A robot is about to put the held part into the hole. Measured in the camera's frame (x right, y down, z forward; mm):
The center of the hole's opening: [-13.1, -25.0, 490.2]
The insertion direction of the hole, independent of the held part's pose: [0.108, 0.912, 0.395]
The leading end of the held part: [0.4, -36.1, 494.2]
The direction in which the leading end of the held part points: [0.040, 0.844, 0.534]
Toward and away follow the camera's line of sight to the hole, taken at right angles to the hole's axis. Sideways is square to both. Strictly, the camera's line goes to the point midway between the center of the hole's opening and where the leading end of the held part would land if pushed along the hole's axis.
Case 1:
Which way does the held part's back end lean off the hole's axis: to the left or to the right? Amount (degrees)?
right, 3°
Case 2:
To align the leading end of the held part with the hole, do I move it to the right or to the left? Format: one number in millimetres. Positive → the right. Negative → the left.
-14.8
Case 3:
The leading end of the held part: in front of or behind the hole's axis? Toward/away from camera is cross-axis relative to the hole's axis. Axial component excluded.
behind
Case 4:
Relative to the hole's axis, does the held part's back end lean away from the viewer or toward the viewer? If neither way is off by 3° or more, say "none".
toward
